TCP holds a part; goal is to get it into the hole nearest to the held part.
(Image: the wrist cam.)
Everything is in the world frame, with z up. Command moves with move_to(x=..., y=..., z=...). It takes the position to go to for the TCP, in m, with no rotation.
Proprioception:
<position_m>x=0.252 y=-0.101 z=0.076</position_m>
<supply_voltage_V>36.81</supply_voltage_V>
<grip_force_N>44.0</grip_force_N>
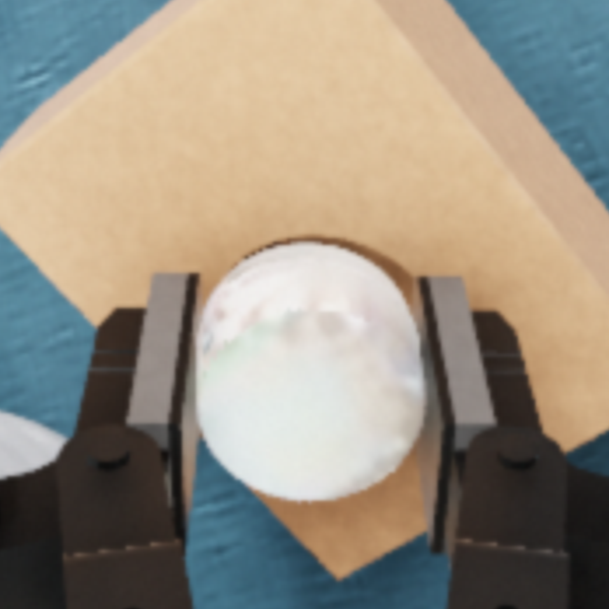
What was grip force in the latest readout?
44.0 N

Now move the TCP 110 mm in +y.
move_to(x=0.252, y=0.009, z=0.076)
